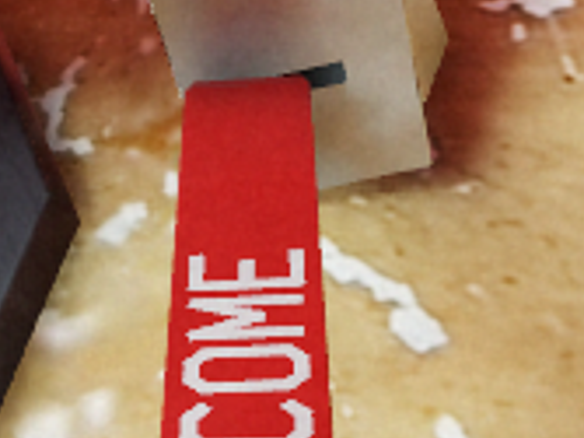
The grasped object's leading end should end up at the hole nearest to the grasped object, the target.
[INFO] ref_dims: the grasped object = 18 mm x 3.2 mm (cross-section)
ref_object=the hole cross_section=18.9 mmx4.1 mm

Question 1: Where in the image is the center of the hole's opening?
[282, 85]
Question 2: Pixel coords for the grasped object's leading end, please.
[247, 82]
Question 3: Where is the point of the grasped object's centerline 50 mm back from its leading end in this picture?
[247, 284]
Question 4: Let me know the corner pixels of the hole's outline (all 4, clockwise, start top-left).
[216, 89], [343, 60], [347, 82], [222, 110]
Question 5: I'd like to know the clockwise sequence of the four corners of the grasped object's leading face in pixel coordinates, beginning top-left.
[189, 79], [305, 72], [305, 85], [190, 92]
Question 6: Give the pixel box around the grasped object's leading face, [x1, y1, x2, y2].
[189, 72, 305, 92]
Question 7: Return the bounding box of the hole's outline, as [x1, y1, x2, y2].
[216, 60, 347, 110]
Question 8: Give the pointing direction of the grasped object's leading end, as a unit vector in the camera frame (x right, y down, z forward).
[0.03, -0.64, 0.77]
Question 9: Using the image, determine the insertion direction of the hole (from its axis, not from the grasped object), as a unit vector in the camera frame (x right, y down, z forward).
[-0.05, -0.78, 0.62]
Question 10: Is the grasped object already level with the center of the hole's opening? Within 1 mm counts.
Yes
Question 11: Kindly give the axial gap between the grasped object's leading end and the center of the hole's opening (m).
0.0006 m
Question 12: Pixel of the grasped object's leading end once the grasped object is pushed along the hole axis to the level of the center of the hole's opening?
[247, 79]
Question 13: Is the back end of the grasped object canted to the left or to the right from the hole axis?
Left
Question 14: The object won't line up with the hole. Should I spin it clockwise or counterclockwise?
Spin it 9° counterclockwise.
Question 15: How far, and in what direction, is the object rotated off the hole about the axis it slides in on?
9 degrees clockwise
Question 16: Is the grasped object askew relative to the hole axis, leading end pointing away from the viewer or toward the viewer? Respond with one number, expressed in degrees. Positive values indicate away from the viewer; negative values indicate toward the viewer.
12
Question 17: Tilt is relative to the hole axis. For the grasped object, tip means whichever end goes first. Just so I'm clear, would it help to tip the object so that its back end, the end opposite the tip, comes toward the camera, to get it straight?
No
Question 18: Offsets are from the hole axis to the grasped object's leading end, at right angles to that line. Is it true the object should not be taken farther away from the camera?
No
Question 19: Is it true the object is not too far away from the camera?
Yes
